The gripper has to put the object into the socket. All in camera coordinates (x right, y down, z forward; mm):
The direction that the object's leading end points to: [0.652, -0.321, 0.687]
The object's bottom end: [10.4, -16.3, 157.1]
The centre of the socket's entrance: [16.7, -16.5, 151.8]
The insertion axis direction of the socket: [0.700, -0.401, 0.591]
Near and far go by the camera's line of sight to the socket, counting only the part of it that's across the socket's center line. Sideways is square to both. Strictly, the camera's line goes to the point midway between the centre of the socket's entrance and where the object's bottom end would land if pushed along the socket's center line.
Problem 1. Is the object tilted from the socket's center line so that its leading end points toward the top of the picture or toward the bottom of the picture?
Down
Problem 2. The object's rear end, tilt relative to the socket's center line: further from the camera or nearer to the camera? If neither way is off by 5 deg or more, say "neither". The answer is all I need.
Nearer
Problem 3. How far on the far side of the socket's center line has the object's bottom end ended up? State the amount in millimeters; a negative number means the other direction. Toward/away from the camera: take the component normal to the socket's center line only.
7.8
